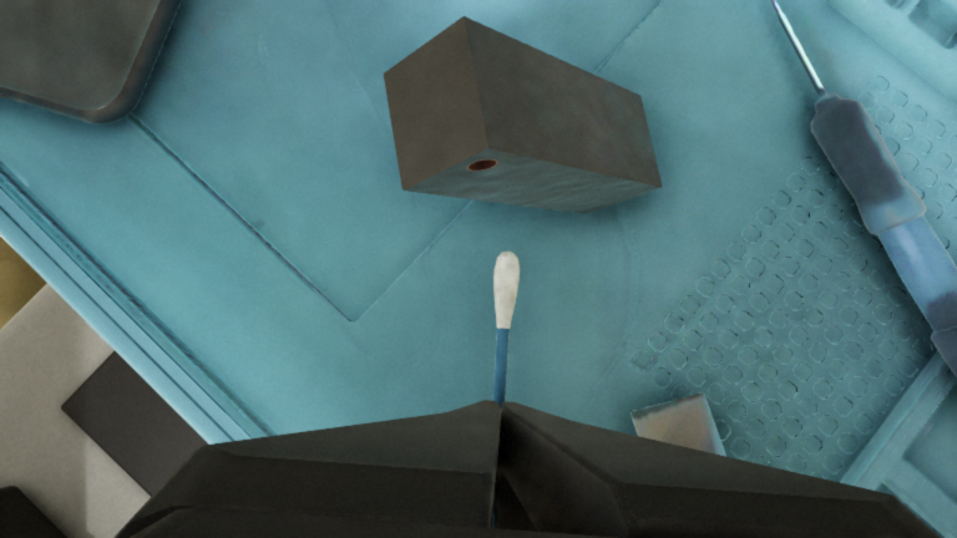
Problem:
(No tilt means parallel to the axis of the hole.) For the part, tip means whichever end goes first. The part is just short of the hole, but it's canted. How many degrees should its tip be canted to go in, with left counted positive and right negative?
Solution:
+14°
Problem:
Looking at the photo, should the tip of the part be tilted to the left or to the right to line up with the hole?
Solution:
To the left.
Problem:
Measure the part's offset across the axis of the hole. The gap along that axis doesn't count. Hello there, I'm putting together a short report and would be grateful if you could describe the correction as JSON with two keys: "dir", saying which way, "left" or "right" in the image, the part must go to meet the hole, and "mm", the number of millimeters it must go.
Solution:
{"dir": "left", "mm": 1.8}
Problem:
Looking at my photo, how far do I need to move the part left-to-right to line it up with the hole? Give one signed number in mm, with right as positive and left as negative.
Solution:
-1.8 mm
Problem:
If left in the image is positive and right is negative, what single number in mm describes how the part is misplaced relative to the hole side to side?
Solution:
-1.8 mm
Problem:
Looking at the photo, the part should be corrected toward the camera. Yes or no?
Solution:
No
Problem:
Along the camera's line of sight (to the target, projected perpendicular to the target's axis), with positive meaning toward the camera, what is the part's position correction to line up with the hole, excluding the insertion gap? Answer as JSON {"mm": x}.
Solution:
{"mm": -2.0}
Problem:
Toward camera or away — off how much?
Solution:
2.0 mm toward the camera.
